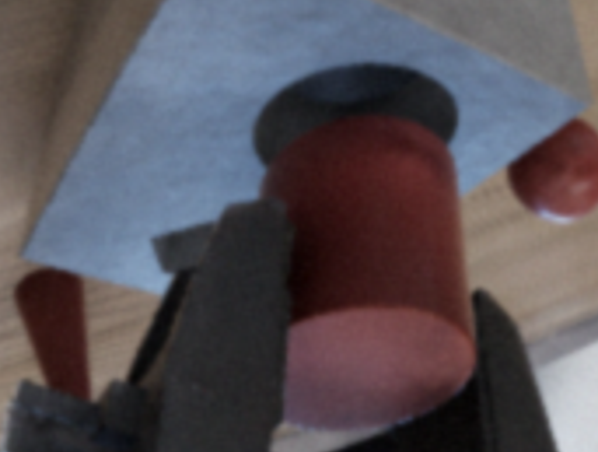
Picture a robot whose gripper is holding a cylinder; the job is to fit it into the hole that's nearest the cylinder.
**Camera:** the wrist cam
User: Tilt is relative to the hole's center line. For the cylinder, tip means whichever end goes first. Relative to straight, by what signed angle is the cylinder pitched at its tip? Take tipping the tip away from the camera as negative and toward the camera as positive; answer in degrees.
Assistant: -11°
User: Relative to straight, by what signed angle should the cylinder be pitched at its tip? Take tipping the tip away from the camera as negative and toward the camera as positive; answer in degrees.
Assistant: +11°
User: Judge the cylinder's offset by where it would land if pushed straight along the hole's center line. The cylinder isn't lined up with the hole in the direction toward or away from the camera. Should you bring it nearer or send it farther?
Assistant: Nearer
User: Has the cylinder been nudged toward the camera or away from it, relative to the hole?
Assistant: Away from it
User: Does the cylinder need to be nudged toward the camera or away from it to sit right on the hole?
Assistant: Toward it
